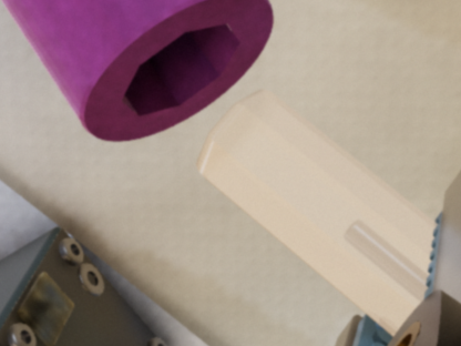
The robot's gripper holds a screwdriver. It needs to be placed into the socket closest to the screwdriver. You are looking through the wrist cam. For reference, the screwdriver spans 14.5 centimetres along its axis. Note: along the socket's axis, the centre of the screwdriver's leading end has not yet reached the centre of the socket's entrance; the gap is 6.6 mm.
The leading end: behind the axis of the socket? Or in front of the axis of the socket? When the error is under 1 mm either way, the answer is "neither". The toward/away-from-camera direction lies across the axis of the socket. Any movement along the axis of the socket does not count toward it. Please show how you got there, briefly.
Leading end at (230, 129), socket at (182, 71)
Gap along the axis ≈ 6.6 mm
Pushed straight in, it lands at (204, 94)
Its miss has a component of 31.9 px away from the viewer
Scale that way ≈ 3.07 px/mm
Offset = 31.9 / 3.07 = 10.4 mm
Answer: behind

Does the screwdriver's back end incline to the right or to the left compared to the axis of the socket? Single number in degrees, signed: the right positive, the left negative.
14

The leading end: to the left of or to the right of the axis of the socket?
right

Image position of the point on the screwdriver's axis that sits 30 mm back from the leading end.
(396, 265)

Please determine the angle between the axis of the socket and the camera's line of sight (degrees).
64°

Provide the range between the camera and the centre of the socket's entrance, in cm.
13.7 cm

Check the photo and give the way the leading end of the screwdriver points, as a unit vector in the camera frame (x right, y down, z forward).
[-0.75, -0.60, 0.25]

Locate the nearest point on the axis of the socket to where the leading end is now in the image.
(208, 108)

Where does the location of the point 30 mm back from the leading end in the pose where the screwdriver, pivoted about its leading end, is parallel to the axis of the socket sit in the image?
(353, 304)
